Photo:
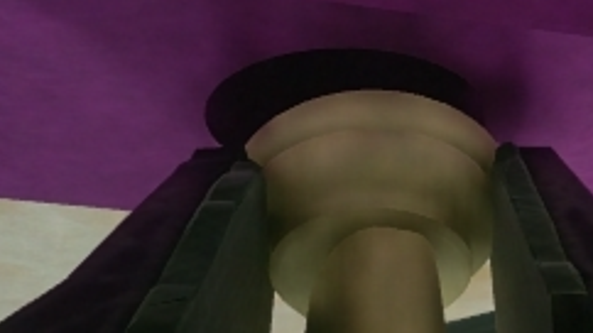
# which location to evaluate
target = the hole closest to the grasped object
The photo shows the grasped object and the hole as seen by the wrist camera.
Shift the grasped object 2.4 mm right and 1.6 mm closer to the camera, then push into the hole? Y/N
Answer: No. That move goes the wrong way. Tilt the grasped object's tail end 12 degrees farther from the camera, pivoting on its leading end. Move the grasped object 2.4 mm left and 1.6 mm closer to the camera. Then slide it straight in.
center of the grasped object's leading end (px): (371,175)
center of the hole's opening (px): (346,119)
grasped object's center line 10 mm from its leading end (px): (371,265)
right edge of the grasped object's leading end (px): (505,175)
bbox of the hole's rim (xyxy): [204, 48, 486, 181]
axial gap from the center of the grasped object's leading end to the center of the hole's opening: 5.0 mm
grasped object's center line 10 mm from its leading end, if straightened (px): (370,277)
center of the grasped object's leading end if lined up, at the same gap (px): (345,167)
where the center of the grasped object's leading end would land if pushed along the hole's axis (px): (372,127)
